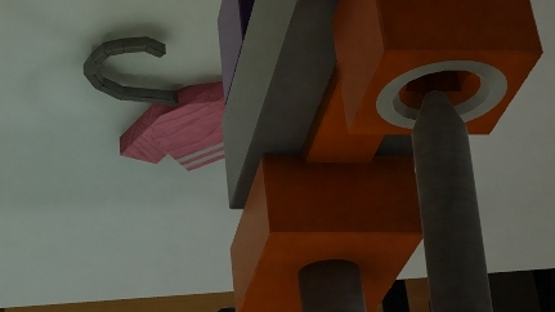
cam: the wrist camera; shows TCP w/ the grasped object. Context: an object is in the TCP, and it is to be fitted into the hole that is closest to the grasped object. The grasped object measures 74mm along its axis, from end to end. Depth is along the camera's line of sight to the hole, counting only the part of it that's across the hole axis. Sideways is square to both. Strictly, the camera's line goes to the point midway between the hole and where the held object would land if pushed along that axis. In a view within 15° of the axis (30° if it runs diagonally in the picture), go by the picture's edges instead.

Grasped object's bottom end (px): (434, 94)
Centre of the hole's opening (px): (440, 96)
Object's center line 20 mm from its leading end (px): (454, 255)
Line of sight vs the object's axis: 58°
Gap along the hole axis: 0.0027 m
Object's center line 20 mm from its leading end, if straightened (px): (465, 254)
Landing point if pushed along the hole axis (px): (430, 73)

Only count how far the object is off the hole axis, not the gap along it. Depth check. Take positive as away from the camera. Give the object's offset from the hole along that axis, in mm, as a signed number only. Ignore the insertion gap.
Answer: -5.4

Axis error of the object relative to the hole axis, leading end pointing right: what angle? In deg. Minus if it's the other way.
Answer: 3

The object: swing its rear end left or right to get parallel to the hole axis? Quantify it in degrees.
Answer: Right, 3°
